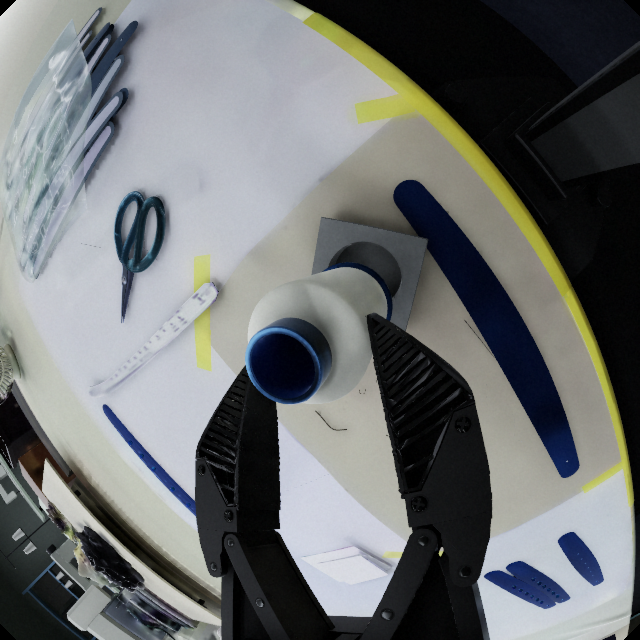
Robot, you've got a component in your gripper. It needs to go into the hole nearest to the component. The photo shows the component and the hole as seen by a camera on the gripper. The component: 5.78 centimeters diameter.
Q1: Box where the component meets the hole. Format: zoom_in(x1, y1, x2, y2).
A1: zoom_in(240, 130, 530, 420)
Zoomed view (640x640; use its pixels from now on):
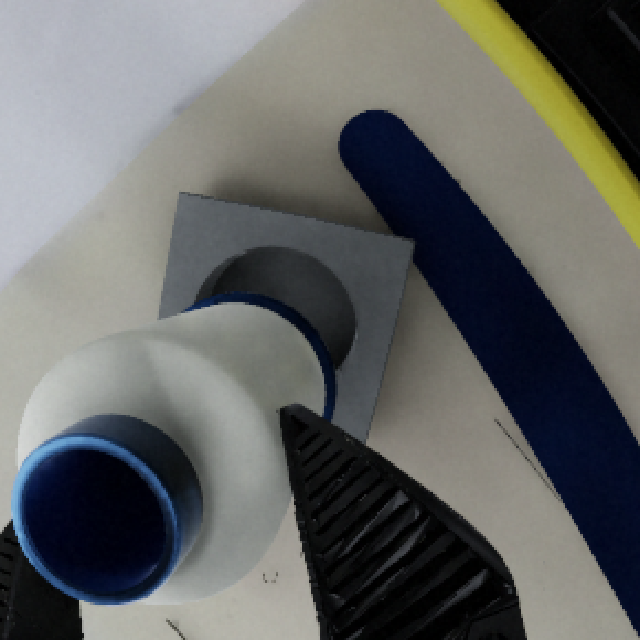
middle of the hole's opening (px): (272, 330)
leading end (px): (242, 386)
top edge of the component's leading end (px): (244, 291)
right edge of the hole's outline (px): (356, 335)
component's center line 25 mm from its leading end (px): (222, 404)
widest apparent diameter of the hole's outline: 168 px
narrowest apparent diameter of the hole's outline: 163 px
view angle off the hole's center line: 11°
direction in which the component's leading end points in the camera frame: [0.30, -0.23, 0.93]
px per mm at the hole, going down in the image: 2.8
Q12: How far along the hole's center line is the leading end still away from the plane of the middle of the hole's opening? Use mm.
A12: Unclear from nearly end-on: roughly 21 to 45 mm. A side view would settle it.
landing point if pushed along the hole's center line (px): (258, 363)
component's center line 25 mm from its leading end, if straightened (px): (226, 408)
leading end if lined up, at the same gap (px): (258, 348)
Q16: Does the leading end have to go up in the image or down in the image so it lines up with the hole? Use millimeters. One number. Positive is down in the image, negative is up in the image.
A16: -12.1
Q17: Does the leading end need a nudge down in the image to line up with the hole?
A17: no
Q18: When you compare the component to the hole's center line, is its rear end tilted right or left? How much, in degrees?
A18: left, 2°
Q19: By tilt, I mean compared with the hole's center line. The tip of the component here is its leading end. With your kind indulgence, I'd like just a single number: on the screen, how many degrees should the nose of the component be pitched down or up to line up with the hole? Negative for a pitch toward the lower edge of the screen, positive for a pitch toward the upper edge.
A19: +3°
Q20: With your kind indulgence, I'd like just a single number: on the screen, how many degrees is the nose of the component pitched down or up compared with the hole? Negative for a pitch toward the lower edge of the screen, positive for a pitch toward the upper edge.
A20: -3°
